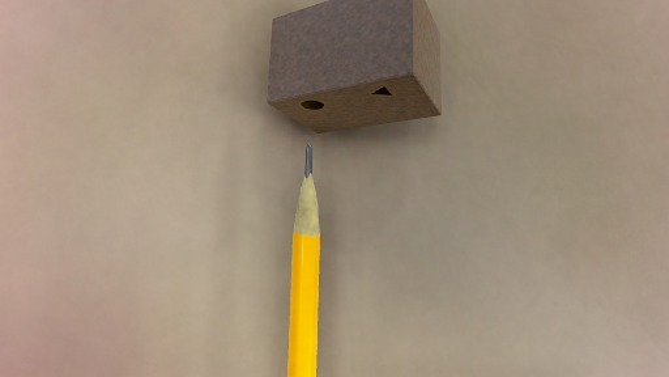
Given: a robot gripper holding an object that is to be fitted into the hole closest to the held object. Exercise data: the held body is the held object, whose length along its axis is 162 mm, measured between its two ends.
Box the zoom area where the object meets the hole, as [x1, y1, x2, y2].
[200, 60, 390, 250]
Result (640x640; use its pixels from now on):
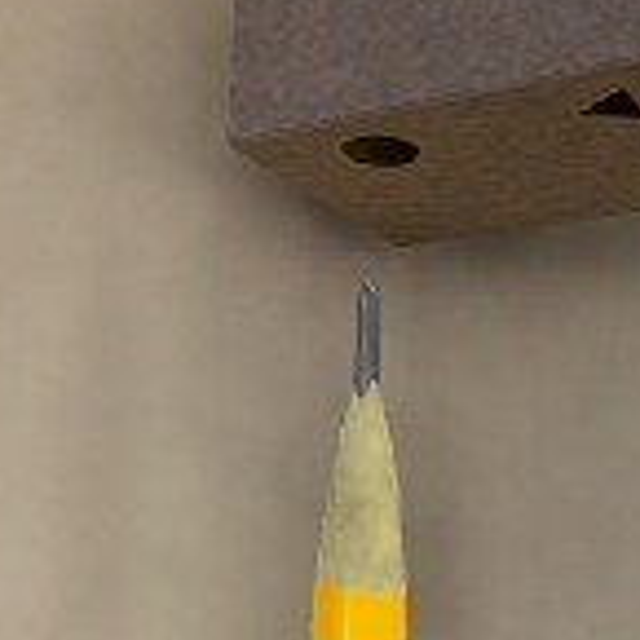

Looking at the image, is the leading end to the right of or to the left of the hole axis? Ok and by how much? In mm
left, 0.4 mm
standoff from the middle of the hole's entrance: 15.1 mm
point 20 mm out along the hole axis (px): [371, 359]
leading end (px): [370, 282]

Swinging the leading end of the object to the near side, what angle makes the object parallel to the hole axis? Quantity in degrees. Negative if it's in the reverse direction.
0
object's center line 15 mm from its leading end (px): [364, 455]
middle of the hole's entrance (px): [380, 151]

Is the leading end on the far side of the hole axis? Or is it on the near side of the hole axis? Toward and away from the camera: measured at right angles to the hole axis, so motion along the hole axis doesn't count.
near side

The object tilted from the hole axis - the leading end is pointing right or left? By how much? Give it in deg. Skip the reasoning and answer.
left, 1 degree
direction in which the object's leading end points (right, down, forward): [0.02, -0.98, 0.18]
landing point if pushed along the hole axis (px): [377, 116]
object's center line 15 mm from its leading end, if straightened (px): [362, 455]
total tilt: 1 degree
